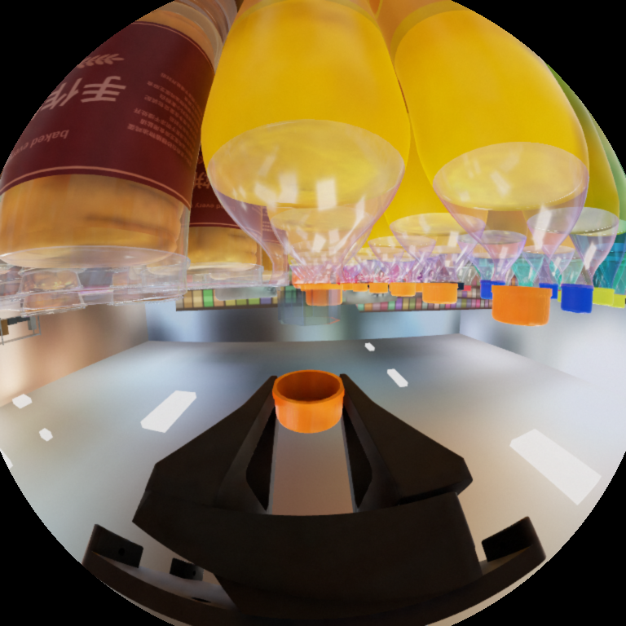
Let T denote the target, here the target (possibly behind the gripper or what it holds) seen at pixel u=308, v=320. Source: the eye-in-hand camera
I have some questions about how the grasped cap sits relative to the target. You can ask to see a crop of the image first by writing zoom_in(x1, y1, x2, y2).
zoom_in(220, 290, 380, 450)
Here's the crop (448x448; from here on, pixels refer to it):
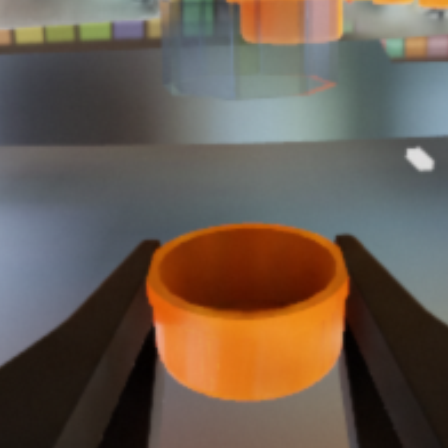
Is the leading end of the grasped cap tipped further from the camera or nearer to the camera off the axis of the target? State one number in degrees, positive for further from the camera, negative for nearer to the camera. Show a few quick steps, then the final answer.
Leading end at [247, 265]
10 mm back along its center line: [249, 318]
If it were straight, that would be at [249, 320]
The difference has a component of 2.0 px further from the camera
At about 2.96 px/mm, that's 2.0 / 2.96 = 0.7 mm
Its tail end leans asin(0.7 / 10) = 4° that way, so its leading end points nearer to the camera
Final answer: -4
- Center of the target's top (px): [248, 84]
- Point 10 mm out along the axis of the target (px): [250, 150]
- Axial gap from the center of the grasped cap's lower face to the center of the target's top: 28.0 mm
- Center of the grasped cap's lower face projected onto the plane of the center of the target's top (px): [242, 87]
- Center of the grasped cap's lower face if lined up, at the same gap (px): [253, 259]
